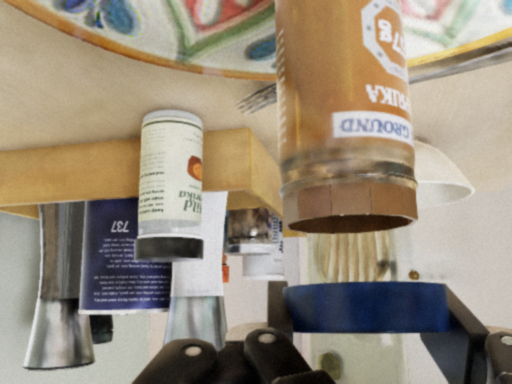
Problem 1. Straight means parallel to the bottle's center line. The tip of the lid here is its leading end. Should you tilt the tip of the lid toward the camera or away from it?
toward

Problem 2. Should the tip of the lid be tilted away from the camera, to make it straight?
No

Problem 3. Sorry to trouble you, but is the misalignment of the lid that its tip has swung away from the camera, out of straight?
Yes

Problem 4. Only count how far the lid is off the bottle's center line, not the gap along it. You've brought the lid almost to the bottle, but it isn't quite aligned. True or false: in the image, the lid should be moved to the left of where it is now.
True

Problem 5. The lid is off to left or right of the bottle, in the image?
Right
